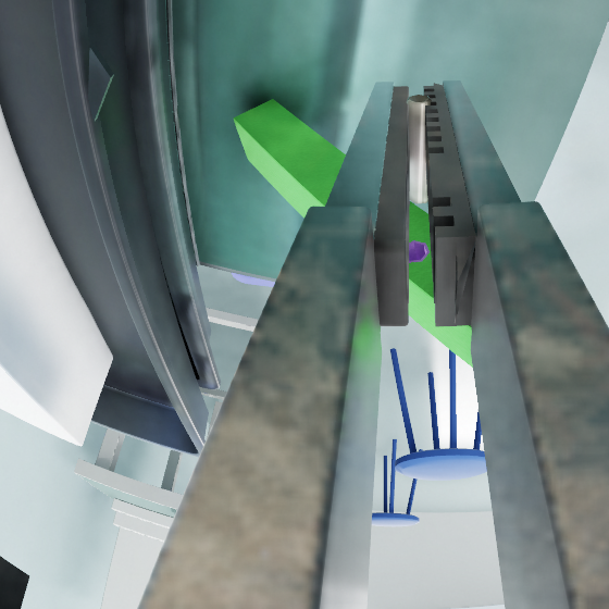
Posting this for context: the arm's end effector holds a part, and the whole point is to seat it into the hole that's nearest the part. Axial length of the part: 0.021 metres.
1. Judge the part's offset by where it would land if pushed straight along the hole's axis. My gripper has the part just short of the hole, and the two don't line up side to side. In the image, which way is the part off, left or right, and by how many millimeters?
Right, 2.9 mm
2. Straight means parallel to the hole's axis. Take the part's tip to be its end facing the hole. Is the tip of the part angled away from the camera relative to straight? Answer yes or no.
no
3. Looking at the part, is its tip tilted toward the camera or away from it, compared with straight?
toward
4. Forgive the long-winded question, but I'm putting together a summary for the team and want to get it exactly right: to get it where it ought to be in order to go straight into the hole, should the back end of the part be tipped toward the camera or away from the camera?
Toward
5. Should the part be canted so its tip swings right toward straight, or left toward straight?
Right
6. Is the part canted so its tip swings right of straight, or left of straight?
Left
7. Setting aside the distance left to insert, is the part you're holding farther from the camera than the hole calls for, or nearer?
Farther
